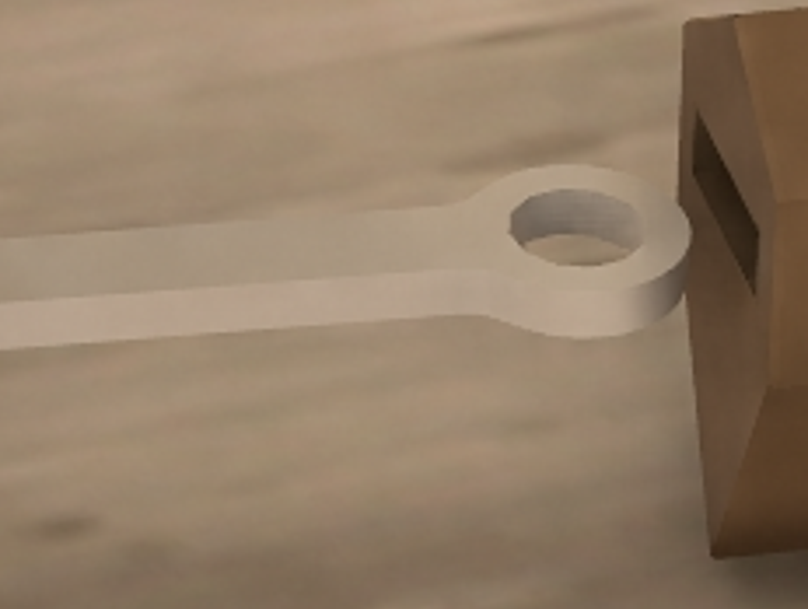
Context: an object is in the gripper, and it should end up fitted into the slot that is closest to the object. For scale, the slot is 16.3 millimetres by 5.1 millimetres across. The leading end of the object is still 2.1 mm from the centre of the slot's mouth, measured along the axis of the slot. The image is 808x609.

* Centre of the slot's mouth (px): (725, 201)
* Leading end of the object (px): (686, 241)
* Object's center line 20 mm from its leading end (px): (386, 265)
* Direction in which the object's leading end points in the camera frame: [0.98, -0.07, 0.21]
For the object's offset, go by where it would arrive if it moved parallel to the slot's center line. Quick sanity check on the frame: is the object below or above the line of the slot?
Below
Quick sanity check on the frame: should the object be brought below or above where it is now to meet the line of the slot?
Above
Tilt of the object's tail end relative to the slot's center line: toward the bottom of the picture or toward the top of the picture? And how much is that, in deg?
Up, 1°
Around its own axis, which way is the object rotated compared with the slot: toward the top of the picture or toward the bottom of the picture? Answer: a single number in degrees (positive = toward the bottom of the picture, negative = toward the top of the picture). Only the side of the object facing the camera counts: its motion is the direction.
4
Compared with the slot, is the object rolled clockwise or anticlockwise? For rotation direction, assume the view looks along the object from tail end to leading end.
Clockwise
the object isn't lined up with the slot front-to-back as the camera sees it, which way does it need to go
forward, toward the camera
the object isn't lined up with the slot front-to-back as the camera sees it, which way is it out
back, away from the camera
